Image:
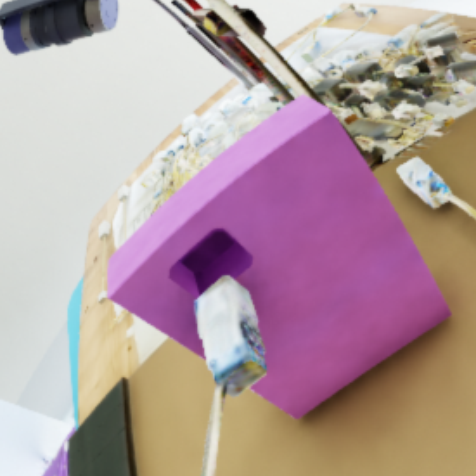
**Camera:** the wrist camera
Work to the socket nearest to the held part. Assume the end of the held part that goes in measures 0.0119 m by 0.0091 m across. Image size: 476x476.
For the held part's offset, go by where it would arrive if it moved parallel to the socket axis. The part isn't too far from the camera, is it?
Yes, it is.

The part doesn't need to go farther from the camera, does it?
No, it doesn't.
